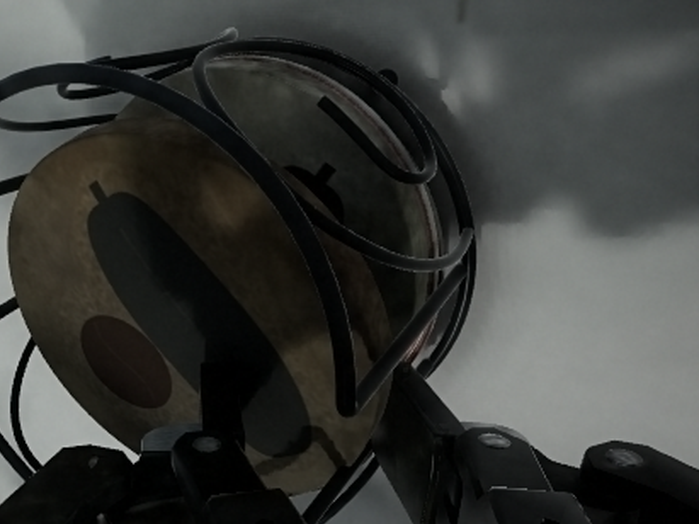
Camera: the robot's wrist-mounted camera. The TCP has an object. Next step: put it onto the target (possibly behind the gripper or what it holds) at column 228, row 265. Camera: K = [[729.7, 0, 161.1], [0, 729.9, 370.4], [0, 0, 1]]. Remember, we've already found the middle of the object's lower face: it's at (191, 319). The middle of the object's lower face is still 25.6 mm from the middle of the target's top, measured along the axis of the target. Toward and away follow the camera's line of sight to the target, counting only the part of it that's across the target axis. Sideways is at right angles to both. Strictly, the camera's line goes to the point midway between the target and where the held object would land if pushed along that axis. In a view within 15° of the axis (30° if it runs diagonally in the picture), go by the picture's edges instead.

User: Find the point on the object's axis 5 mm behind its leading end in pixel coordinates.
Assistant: (180, 331)
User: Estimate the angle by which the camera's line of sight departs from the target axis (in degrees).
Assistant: 38
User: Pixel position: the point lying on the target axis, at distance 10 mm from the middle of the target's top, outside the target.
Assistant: (209, 280)
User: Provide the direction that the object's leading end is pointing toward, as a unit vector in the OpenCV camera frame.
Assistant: [0.54, -0.58, 0.61]
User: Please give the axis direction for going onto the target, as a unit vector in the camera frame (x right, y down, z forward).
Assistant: [0.57, -0.47, 0.68]
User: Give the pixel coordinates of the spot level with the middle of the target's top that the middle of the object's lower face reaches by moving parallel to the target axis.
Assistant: (243, 279)
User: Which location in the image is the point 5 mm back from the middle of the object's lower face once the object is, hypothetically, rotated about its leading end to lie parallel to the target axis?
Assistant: (179, 328)
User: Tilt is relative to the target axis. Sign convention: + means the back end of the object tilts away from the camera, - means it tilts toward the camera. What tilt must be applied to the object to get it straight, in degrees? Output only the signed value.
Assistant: -4
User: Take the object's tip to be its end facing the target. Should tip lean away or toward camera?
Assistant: away
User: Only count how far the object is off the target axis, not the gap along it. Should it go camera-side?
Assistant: No.
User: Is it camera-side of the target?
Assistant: Yes.
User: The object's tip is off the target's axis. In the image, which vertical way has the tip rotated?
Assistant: Up
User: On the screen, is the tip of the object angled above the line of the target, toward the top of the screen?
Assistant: Yes
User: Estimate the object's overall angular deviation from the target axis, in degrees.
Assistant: 8
